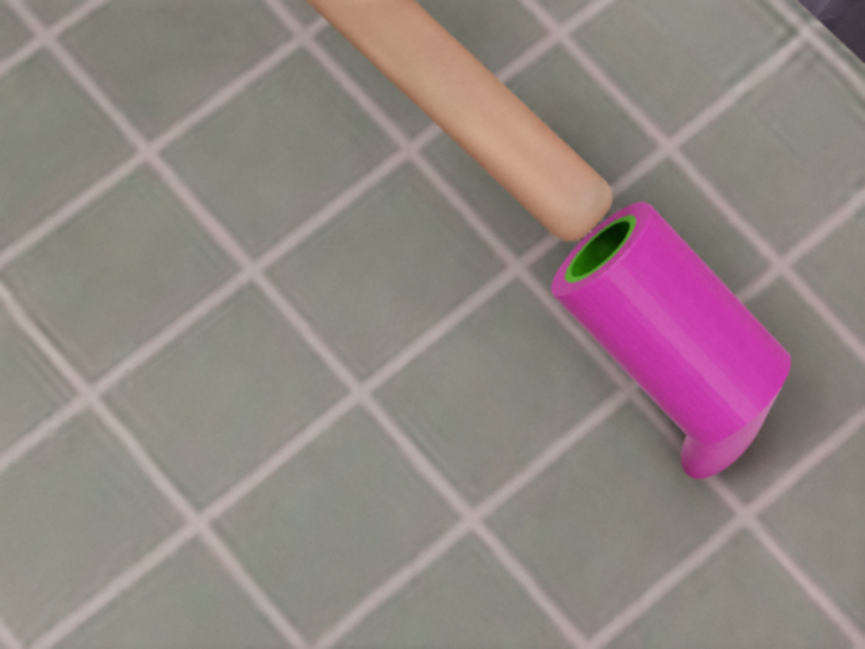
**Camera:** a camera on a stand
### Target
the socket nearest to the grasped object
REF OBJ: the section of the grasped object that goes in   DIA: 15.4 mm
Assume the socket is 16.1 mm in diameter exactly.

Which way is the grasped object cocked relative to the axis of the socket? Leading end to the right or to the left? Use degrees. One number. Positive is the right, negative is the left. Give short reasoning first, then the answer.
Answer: Leading end at (594, 222)
50 mm back along its center line: (416, 54)
If it were straight, that would be at (429, 47)
The difference has a component of 14.9 px to the left
At about 4.99 px/mm, that's 14.9 / 4.99 = 3.0 mm
Its tail end leans asin(3.0 / 50) = 3° that way, so its leading end points to the right
So: 3

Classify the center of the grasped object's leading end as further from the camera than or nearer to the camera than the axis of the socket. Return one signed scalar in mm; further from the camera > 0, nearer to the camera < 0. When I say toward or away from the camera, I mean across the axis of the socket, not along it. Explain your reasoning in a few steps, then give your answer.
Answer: Leading end at (594, 222), socket at (600, 248)
Gap along the axis ≈ 7.1 mm
Pushed straight in, it lands at (617, 246)
Its miss has a component of 9.9 px nearer to the camera
Scale that way ≈ 1.45 px/mm
Offset = 9.9 / 1.45 = 6.8 mm
So: -6.8

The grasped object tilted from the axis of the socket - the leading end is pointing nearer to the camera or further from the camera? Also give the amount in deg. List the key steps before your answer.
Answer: If it were straight, the grasped object would be seen about 73° from end-on
It's seen about 83° from end-on
Its tail end leans 83 - 73 = 10° further from the camera, so its leading end points nearer to the camera
So: 10 degrees nearer
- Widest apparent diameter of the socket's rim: 78 px
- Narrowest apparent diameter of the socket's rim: 23 px
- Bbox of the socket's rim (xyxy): [571, 221, 629, 276]
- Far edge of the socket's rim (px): (592, 240)
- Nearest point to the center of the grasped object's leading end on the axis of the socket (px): (577, 225)
